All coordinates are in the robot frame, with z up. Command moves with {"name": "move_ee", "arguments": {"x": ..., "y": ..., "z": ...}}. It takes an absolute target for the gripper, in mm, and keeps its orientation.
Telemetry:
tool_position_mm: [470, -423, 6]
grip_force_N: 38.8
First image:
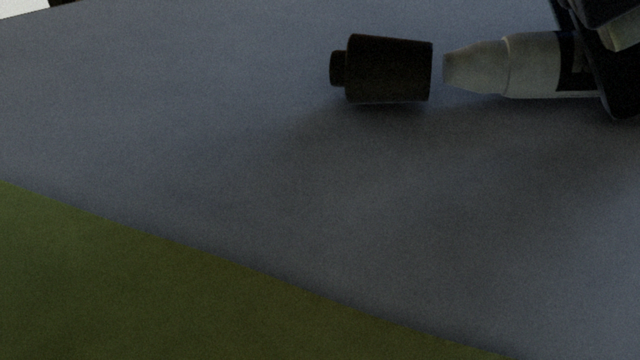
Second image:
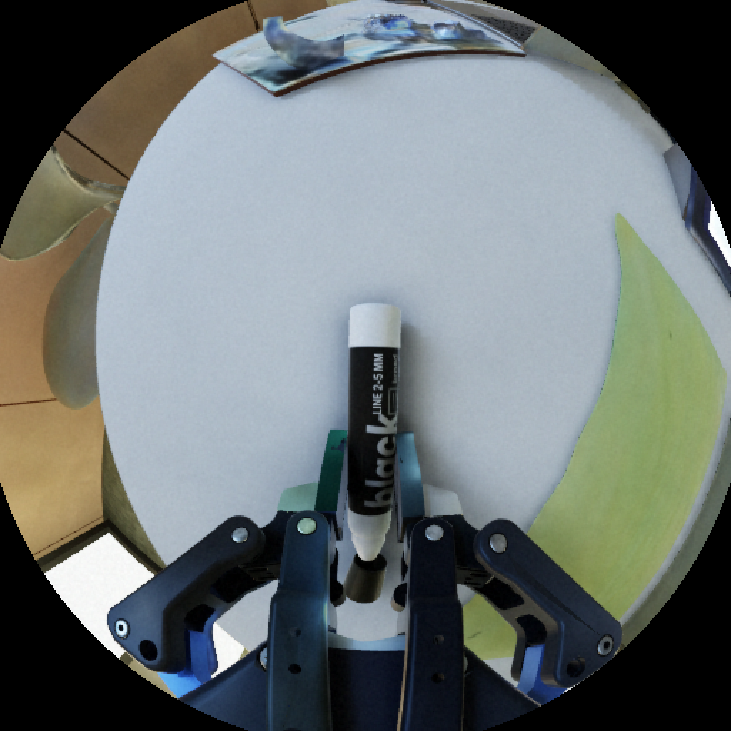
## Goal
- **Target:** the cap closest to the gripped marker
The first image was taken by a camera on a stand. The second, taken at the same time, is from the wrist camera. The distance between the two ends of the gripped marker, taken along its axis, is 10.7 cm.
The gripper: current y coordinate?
-423
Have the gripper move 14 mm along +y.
{"name": "move_ee", "arguments": {"x": 470, "y": -409, "z": 6}}
